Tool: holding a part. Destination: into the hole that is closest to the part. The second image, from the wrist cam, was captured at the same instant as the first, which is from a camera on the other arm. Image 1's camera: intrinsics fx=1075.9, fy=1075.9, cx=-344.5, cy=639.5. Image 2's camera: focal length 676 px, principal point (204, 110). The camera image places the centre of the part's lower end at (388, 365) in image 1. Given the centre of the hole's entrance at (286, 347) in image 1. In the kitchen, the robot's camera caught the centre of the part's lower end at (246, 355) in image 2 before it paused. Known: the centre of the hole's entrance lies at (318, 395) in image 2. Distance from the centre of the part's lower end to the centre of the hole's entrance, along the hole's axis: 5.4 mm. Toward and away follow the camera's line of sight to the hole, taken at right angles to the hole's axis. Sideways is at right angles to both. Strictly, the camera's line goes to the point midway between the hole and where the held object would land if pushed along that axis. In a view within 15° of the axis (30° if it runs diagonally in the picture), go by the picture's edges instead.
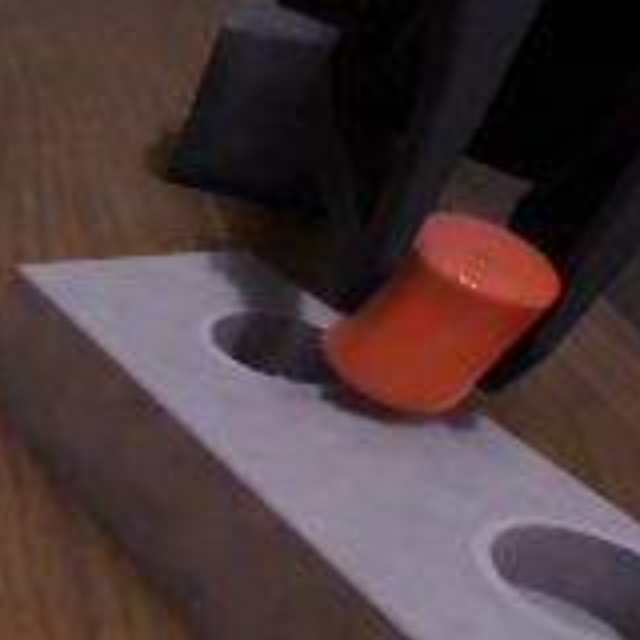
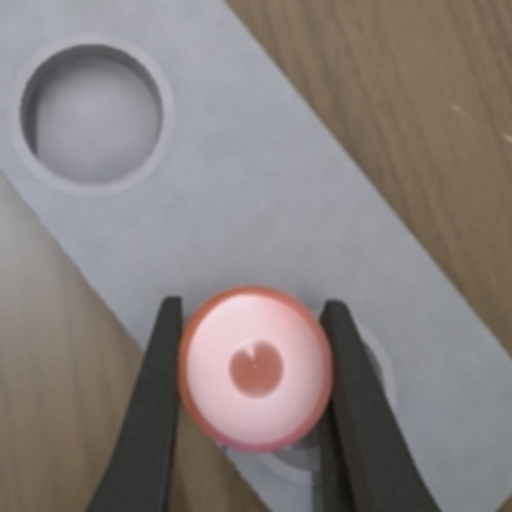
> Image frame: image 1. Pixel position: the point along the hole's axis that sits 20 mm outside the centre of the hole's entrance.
(331, 255)

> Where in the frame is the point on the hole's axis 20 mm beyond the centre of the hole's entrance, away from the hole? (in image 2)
(355, 423)

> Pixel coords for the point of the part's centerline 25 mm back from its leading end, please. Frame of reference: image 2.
(255, 367)

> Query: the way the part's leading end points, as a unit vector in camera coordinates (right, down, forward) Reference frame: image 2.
[0.00, 0.27, 0.96]

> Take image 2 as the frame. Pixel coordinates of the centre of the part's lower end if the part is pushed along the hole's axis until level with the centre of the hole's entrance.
(240, 350)

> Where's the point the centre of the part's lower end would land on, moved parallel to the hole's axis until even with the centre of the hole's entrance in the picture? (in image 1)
(374, 389)

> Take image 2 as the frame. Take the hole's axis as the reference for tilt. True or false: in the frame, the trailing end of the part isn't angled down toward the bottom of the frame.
True

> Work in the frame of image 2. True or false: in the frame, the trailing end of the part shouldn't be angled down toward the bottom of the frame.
False

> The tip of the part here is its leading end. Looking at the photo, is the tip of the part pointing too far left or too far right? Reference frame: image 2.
It's pointing too far right.

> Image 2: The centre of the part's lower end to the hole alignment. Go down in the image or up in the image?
down

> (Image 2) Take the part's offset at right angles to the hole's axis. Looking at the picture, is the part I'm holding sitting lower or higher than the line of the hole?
higher

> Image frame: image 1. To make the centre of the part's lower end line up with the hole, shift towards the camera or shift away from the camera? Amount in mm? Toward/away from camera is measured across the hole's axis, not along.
away, 6.5 mm

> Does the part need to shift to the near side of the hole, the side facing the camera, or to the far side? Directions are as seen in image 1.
far
